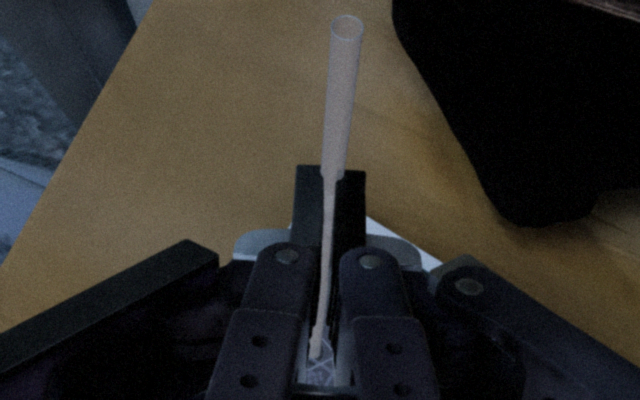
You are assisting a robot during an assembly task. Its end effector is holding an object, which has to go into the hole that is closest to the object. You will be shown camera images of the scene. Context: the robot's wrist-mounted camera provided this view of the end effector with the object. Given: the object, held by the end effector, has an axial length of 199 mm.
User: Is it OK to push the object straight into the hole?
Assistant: No. Tilt the object's rear end 13.7° down in the image, pivoting on its lower end. Then slide it straight in.
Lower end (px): [313, 351]
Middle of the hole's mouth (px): [313, 349]
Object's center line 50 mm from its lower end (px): [317, 310]
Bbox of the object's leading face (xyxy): [306, 344, 320, 358]
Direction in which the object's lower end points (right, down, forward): [-0.04, 0.48, 0.88]
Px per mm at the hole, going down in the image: 2.4
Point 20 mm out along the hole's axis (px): [314, 346]
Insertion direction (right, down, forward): [-0.04, 0.25, 0.97]
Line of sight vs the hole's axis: 3.7°
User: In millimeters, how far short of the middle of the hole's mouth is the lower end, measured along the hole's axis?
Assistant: Hard to tell from nearly end-on: about 0 to 11 mm. A look from the side would settle it.
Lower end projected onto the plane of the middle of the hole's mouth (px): [313, 351]
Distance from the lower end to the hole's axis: 1.0 mm
